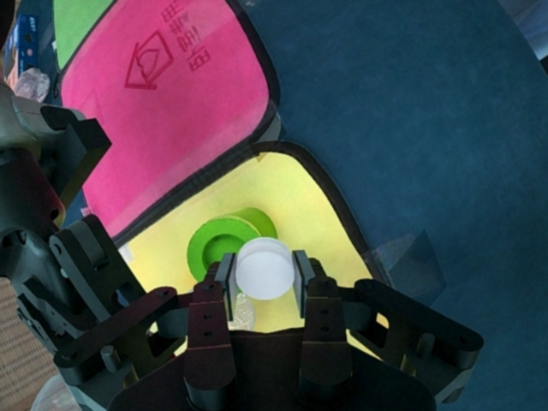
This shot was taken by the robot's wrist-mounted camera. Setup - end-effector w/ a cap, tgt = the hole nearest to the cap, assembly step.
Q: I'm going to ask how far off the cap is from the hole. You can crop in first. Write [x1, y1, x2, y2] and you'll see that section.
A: [190, 160, 380, 350]
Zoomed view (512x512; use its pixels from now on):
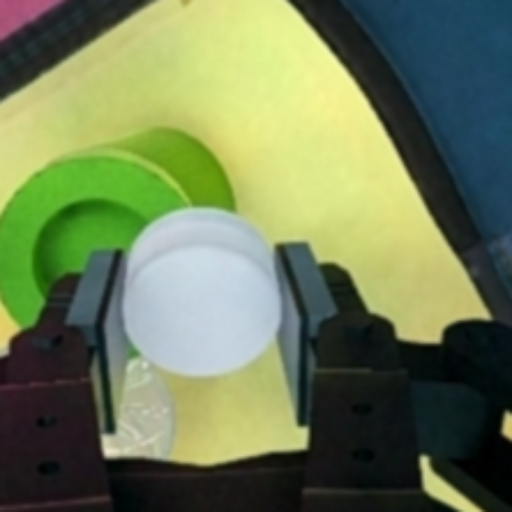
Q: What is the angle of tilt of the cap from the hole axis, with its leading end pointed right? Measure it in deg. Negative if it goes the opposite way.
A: 3
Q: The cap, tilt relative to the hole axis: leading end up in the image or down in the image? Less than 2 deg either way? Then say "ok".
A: Up
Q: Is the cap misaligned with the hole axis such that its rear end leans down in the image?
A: Yes
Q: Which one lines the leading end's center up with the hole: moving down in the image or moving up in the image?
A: Down
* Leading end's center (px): [200, 273]
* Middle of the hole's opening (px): [97, 264]
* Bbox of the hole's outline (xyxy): [31, 198, 164, 326]
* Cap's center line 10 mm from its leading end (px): [201, 298]
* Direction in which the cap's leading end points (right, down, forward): [-0.05, -0.34, 0.94]
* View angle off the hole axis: 16 deg
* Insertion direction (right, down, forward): [-0.11, -0.08, 0.99]
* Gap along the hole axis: 27.5 mm
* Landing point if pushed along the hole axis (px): [192, 242]
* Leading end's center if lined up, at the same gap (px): [91, 297]
